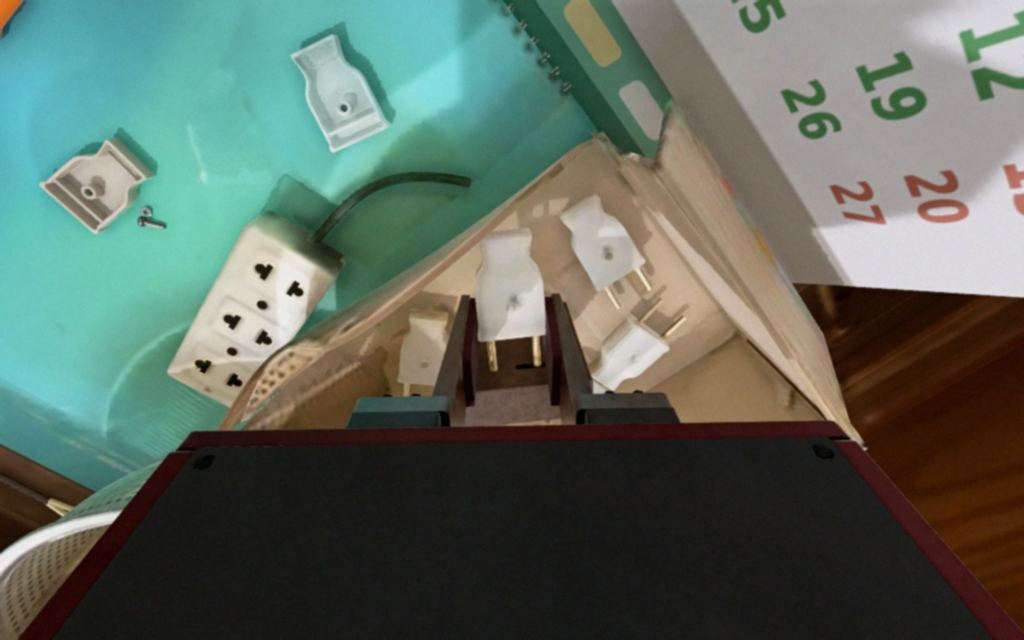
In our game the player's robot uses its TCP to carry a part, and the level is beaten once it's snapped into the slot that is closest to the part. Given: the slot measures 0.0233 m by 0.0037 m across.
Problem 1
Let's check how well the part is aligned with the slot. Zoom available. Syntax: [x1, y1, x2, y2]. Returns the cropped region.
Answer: [400, 190, 610, 400]
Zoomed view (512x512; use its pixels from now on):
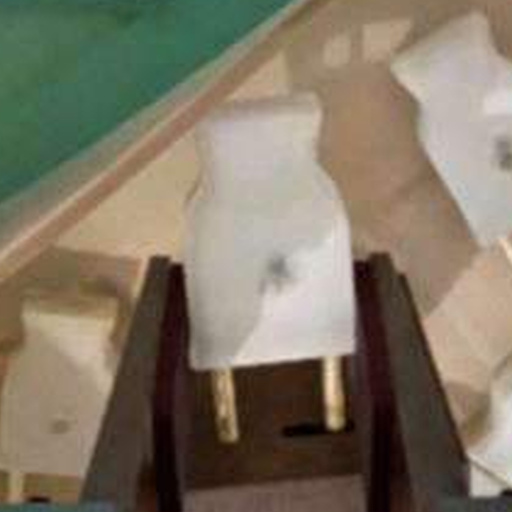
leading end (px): (282, 432)
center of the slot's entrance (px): (343, 426)
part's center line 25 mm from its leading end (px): (269, 308)
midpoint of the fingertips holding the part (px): (271, 318)
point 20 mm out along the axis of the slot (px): (337, 330)
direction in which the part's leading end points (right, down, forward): [0.09, 0.89, 0.45]
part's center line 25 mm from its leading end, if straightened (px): (270, 309)
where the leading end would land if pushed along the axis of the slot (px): (283, 440)

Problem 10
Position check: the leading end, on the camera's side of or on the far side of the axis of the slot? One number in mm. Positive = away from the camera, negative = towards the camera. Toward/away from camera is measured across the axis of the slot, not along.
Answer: -2.8

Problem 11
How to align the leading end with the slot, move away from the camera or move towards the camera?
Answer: away

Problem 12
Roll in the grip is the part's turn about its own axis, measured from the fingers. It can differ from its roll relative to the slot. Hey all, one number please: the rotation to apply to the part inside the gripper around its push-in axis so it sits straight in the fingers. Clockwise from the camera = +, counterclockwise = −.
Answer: 3°

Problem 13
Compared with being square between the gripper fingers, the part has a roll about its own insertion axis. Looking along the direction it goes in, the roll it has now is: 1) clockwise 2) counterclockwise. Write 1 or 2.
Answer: 2

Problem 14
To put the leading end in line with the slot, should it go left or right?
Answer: right

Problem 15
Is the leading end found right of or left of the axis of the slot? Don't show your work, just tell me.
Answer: left
